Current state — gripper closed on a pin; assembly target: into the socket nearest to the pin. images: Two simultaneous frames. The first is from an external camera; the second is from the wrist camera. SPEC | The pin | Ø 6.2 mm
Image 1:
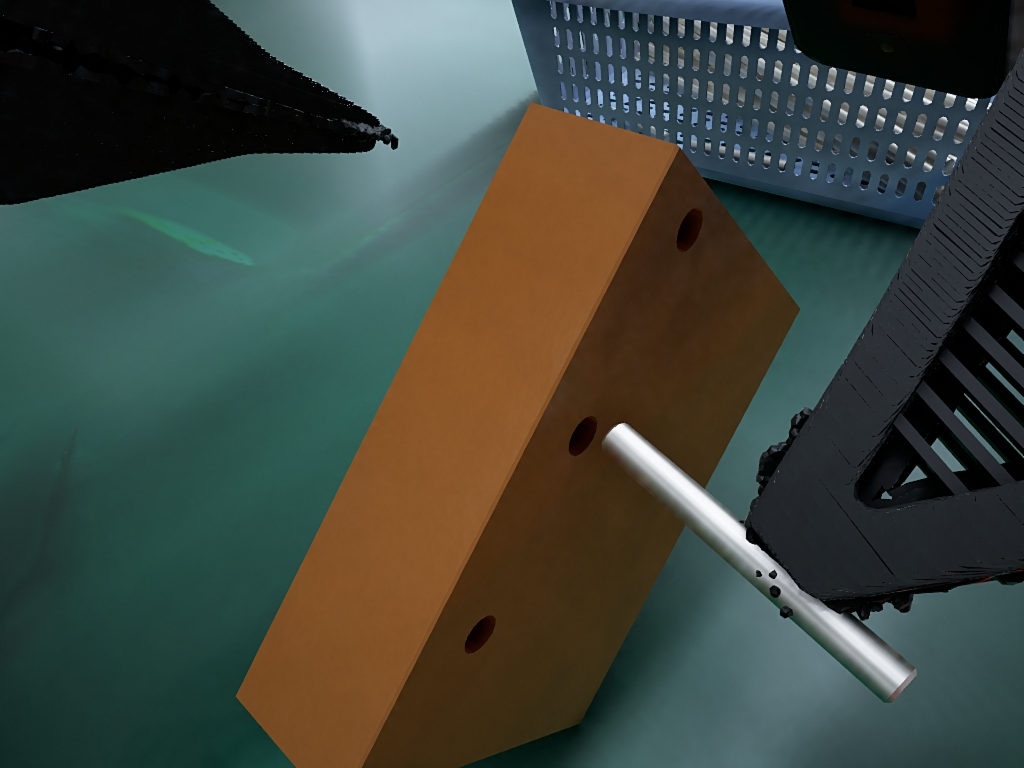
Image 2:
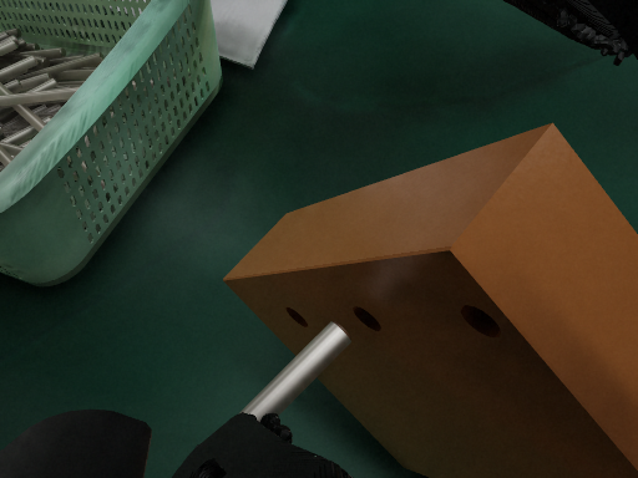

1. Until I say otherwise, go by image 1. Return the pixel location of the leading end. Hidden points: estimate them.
(612, 435)
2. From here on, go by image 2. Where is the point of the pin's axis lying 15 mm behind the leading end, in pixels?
(293, 379)
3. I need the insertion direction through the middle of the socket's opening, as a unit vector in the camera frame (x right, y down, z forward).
[0.63, -0.68, 0.36]
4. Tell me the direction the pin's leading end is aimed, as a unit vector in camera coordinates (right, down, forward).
[0.71, -0.68, 0.19]
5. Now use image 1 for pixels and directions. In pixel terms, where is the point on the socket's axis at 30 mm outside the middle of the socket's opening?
(732, 521)
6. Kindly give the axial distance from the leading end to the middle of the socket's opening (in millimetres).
7
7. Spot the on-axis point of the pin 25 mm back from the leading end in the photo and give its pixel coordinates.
(727, 535)
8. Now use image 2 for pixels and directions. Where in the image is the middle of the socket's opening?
(366, 318)
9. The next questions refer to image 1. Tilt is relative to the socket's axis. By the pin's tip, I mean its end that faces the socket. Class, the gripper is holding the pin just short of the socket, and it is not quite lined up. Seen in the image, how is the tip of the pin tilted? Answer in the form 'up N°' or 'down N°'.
up 11°
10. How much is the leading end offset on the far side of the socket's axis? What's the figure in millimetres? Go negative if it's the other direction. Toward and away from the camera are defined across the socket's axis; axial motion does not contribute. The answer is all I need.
-4
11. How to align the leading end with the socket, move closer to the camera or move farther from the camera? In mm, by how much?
4 mm farther
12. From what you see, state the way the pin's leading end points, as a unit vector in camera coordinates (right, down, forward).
[-0.62, -0.57, 0.54]
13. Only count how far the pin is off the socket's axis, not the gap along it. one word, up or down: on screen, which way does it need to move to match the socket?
down
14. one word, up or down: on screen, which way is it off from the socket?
up
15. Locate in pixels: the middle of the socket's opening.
(583, 436)
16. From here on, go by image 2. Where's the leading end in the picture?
(343, 329)
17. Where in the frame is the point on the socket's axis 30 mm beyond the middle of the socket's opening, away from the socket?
(279, 423)
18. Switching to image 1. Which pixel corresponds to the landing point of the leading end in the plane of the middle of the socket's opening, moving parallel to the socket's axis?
(581, 417)
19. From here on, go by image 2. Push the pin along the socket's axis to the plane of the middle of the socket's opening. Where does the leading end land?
(362, 307)
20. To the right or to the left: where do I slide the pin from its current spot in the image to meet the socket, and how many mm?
To the right, 2 mm
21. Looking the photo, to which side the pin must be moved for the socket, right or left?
Right
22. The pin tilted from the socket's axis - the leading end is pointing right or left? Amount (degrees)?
5° right
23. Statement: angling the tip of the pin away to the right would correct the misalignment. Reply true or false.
false
